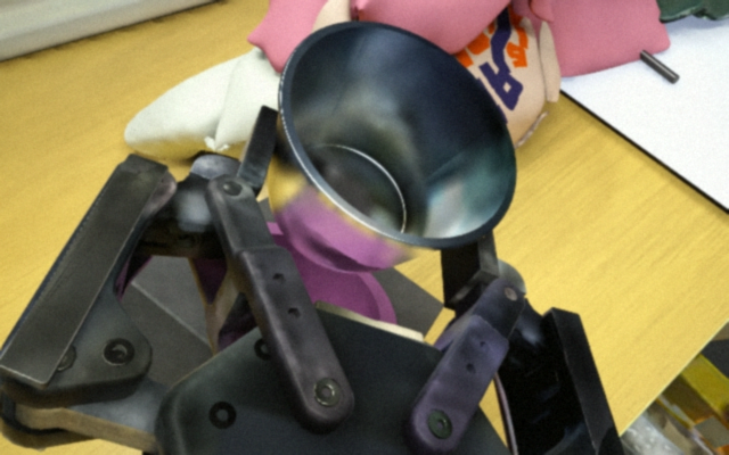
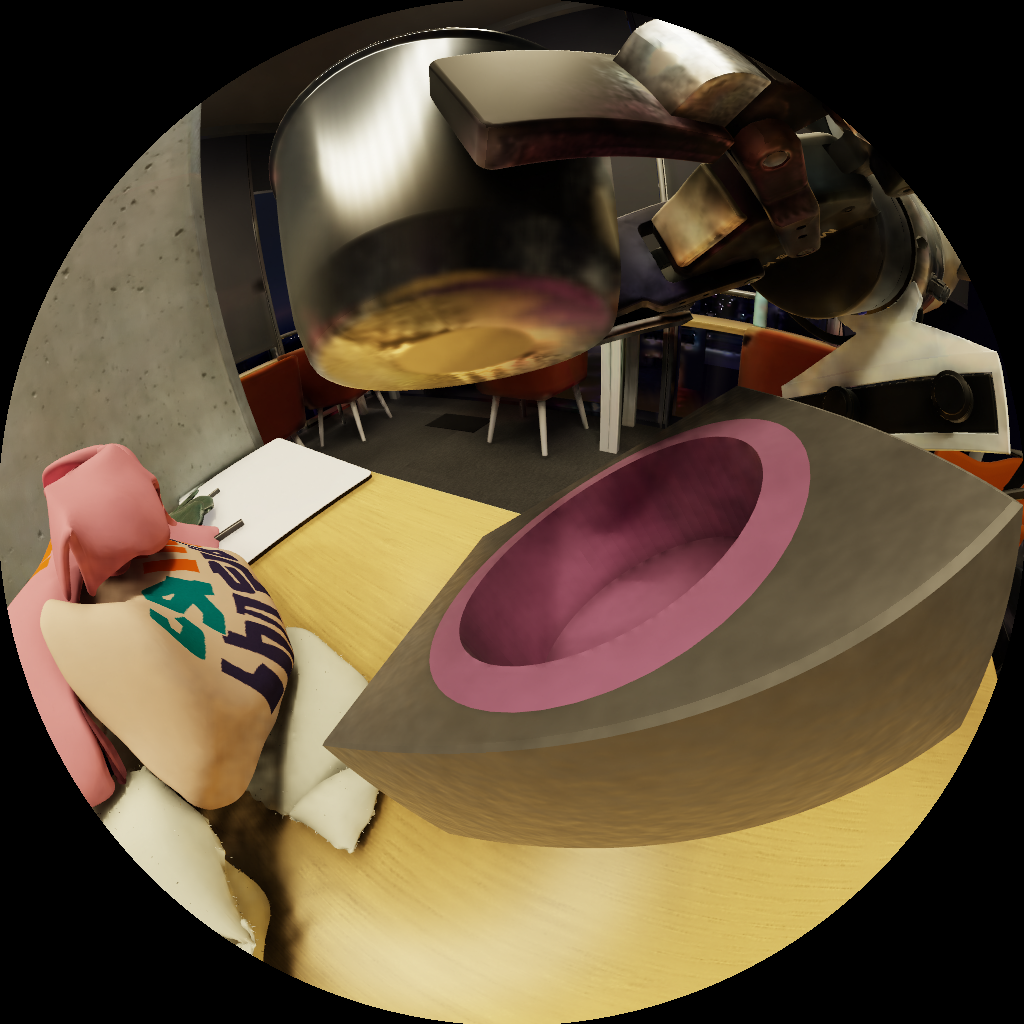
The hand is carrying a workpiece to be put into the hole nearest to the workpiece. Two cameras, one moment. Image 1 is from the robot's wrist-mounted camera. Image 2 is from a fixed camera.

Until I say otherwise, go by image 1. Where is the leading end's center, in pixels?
[341, 203]

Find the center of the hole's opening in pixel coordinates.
[303, 291]

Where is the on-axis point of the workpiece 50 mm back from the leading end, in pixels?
[404, 129]

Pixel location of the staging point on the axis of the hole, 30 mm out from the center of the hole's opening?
[334, 236]

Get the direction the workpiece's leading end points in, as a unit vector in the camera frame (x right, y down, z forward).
[-0.42, 0.41, 0.81]

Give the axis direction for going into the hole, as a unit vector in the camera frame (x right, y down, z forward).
[-0.45, 0.75, 0.48]

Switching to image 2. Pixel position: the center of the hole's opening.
[596, 529]

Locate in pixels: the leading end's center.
[464, 354]

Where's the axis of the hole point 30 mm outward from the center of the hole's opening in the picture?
[513, 408]

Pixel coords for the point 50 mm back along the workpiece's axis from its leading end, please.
[442, 172]

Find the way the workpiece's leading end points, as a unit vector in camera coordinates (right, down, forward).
[0.15, 0.98, 0.15]

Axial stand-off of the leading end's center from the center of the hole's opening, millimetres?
43.7 mm

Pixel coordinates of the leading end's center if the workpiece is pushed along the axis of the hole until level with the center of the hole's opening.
[595, 538]

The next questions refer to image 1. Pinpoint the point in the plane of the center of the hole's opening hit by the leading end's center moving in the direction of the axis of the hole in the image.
[295, 285]

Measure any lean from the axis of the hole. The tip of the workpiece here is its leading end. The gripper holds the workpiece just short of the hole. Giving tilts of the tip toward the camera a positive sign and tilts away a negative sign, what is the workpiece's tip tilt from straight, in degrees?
-27°

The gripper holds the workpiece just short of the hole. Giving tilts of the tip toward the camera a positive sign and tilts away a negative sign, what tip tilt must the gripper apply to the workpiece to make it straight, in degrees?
+27°

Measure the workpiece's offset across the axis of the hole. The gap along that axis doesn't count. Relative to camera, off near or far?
Far

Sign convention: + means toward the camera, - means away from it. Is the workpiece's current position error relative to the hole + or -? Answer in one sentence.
The error is -.

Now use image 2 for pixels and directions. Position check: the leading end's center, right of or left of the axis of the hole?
left
